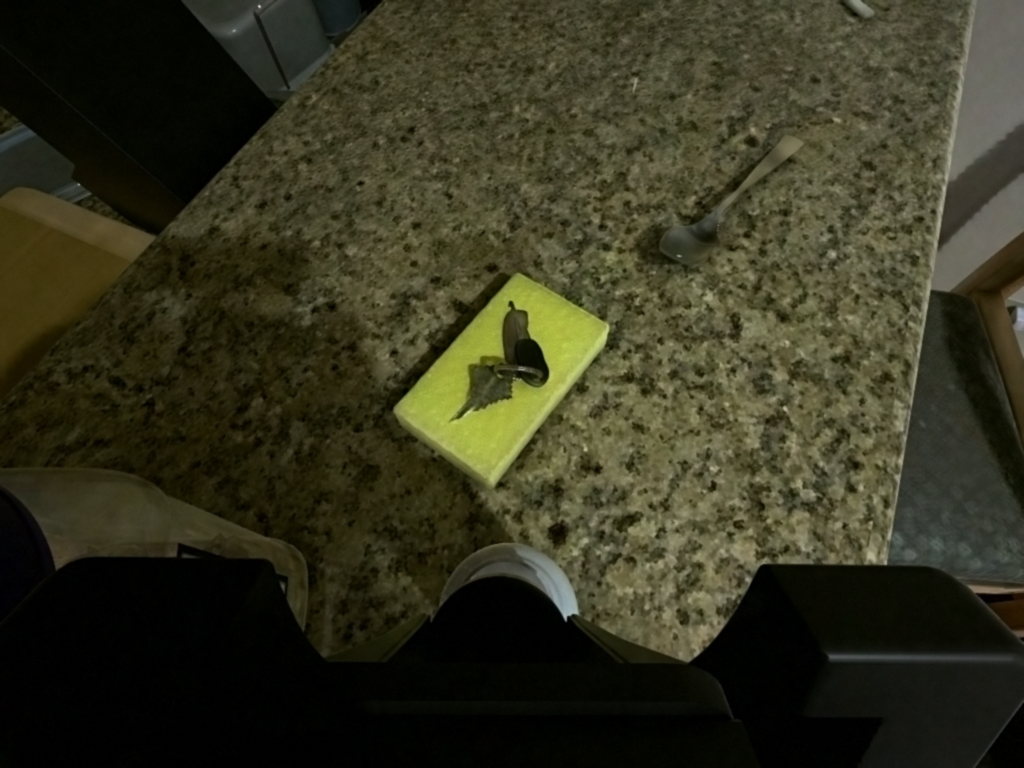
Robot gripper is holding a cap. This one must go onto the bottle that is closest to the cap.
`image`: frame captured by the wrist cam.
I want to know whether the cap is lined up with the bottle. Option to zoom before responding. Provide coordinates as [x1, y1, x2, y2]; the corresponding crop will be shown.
[330, 408, 690, 768]
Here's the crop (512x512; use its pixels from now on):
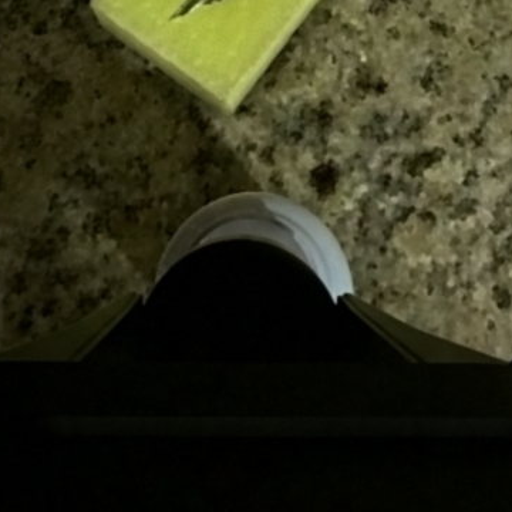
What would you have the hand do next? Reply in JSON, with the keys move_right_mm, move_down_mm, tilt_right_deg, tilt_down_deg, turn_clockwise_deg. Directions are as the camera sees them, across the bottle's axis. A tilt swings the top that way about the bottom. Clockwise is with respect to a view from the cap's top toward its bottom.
{"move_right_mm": 1.2, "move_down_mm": -9.9, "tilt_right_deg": -3, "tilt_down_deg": -13, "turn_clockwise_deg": 0}
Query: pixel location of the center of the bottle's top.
(248, 287)
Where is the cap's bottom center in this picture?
(240, 336)
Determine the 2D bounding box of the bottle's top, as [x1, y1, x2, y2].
[177, 214, 319, 368]
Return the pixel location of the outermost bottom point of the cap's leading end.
(239, 446)
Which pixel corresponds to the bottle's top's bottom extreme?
(247, 369)
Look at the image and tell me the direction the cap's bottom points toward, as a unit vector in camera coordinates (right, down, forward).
[-0.02, 0.24, 0.97]
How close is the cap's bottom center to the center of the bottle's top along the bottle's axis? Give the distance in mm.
Can't tell exactly when looking along the axis: roughly 0 to 16 mm. A side view would help.
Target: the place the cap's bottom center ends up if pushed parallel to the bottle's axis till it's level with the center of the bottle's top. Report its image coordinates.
(242, 337)
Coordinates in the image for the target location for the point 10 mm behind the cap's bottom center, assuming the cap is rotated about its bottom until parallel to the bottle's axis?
(236, 335)
